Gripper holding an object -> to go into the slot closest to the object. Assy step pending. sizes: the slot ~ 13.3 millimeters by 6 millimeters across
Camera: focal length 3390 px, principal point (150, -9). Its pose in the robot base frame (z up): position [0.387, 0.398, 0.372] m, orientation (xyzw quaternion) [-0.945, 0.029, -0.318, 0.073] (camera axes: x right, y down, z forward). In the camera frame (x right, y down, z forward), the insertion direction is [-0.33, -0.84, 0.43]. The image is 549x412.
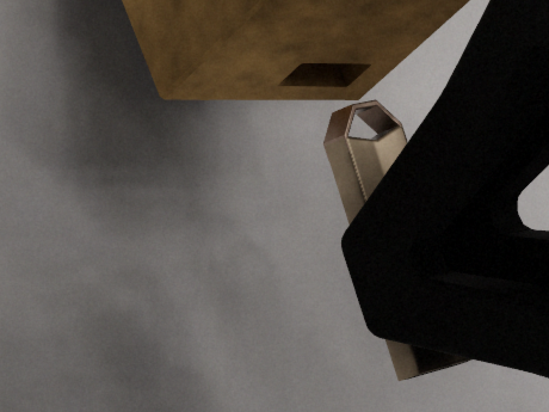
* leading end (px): (354, 106)
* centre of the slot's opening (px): (324, 75)
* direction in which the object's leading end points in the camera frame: [-0.29, -0.94, 0.15]
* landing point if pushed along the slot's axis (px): (340, 73)
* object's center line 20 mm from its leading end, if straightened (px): (407, 233)
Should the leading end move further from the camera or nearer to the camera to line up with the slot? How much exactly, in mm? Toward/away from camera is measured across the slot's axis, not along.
1.7 mm nearer
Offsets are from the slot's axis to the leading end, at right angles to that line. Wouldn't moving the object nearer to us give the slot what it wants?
Yes
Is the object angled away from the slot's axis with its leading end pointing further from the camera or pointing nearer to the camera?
nearer
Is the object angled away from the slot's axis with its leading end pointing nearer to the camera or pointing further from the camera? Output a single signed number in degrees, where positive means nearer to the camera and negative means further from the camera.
16.5
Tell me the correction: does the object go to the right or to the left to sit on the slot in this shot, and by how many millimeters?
To the left, 2.0 millimeters
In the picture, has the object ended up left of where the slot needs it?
No
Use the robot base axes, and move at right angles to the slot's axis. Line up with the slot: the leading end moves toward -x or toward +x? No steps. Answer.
-x
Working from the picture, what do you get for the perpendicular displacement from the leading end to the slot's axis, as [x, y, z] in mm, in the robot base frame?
[-2.7, -0.1, -0.2]
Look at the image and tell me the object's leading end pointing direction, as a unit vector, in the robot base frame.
[-0.13, 0.98, -0.15]
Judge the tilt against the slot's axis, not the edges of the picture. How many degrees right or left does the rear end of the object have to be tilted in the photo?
5.3° right.
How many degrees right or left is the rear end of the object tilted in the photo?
5.3° left.
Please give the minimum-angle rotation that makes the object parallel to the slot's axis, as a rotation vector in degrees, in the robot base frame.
[-16, -3, -7]
